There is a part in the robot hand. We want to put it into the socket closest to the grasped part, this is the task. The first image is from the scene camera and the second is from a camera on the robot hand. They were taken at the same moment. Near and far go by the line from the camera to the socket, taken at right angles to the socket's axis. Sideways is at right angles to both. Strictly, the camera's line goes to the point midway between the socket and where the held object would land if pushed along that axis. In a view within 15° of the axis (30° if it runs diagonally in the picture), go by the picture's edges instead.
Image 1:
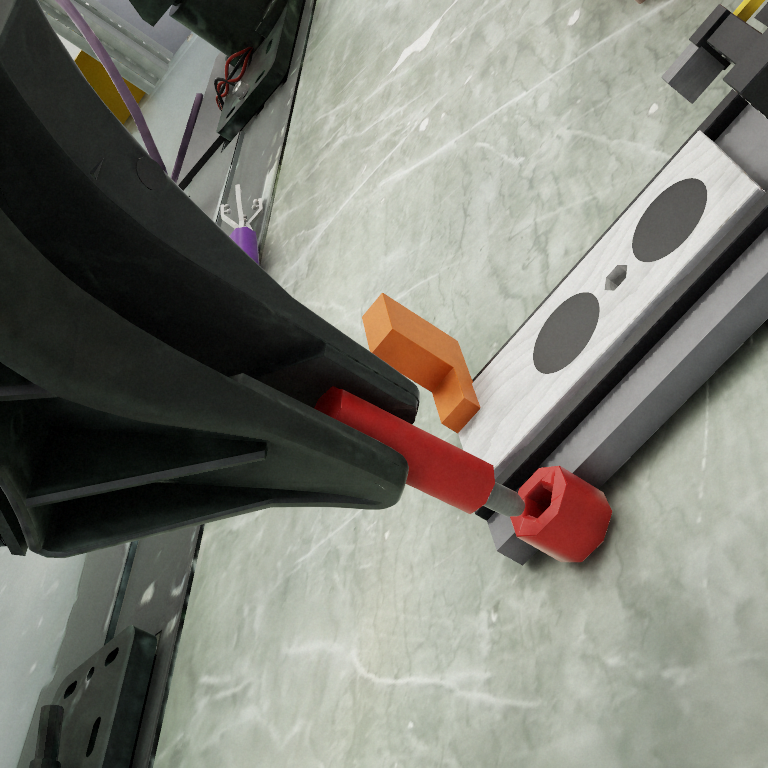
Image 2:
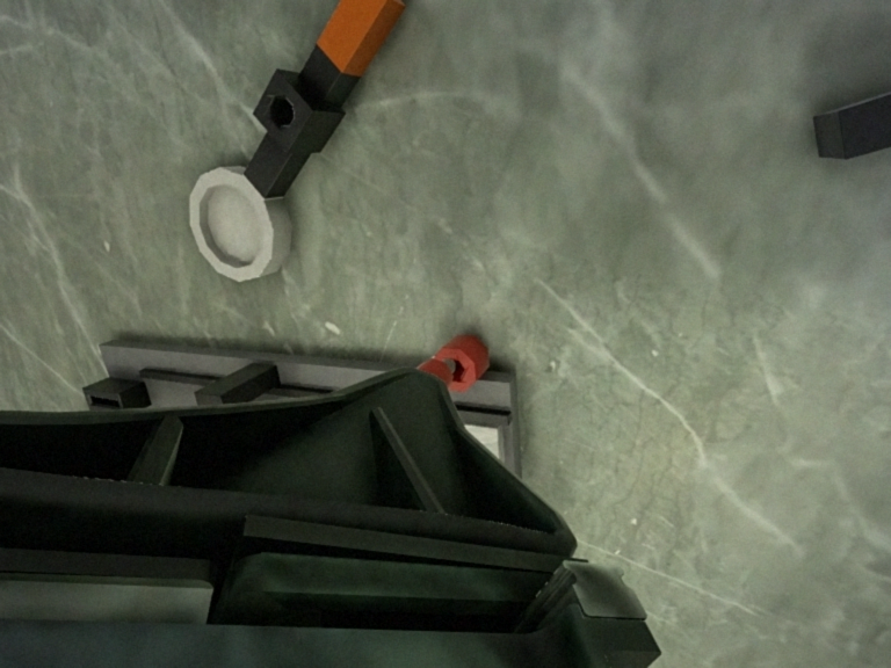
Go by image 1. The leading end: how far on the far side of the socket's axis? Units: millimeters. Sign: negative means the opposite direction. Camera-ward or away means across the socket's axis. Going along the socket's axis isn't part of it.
-3.7
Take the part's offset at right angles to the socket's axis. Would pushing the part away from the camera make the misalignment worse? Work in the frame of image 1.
No
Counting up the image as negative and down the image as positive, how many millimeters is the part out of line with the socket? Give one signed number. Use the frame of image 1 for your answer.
+3.6 mm
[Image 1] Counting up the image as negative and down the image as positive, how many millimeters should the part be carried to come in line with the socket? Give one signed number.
-3.6 mm
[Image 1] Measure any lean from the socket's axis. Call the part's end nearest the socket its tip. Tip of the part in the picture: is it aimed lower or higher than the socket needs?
higher
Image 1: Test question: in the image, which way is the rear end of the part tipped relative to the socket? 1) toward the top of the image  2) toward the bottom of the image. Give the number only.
2
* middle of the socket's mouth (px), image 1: x=537, y=500
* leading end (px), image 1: x=520, y=508
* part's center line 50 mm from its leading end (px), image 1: x=343, y=422
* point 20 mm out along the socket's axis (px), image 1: x=473, y=462
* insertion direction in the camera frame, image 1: [0.78, 0.47, 0.41]
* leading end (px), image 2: x=450, y=363
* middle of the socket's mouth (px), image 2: x=453, y=370
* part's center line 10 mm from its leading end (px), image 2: x=439, y=372
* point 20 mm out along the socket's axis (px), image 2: x=430, y=392
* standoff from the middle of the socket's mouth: 5.3 mm
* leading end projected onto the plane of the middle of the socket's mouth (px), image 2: x=456, y=358
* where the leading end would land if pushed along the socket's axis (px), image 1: x=537, y=518
